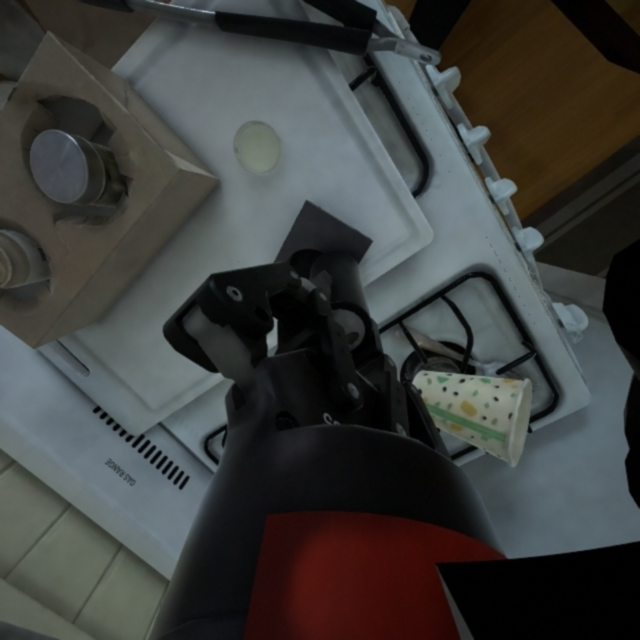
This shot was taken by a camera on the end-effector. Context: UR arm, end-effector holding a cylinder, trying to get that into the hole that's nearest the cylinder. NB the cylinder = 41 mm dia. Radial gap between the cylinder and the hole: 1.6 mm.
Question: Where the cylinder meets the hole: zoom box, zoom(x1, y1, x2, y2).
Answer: zoom(210, 200, 400, 390)
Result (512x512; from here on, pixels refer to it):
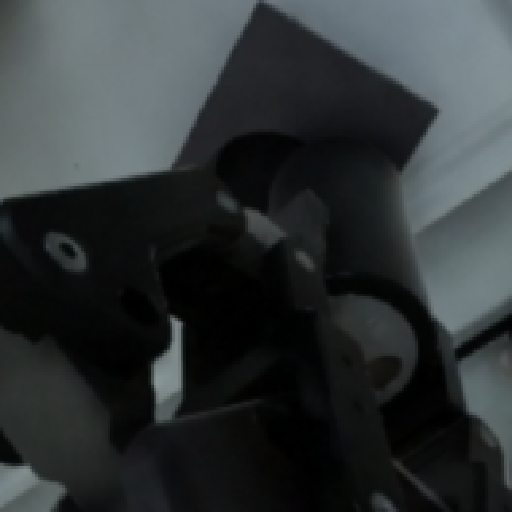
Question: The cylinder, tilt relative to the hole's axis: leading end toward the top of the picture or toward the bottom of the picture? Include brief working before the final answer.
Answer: Leading end at (336, 201)
50 mm back along its center line: (339, 270)
If it were straight, that would be at (335, 241)
The difference has a component of 30.0 px toward the bottom of the picture
At about 3.87 px/mm, that's 30.0 / 3.87 = 7.8 mm
Its tail end leans asin(7.8 / 50) = 9° that way, so its leading end points toward the top of the picture
So: up
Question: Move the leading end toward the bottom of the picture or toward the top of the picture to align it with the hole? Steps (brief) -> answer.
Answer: Leading end at (336, 201), hole at (266, 203)
Gap along the axis ≈ 4.2 mm
Pushed straight in, it lands at (336, 198)
Its miss has a component of 5.4 px toward the top of the picture
Scale that way ≈ 3.18 px/mm
Offset = 5.4 / 3.18 = 1.7 mm
So: down
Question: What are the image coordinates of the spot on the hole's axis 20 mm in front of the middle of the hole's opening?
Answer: (260, 217)
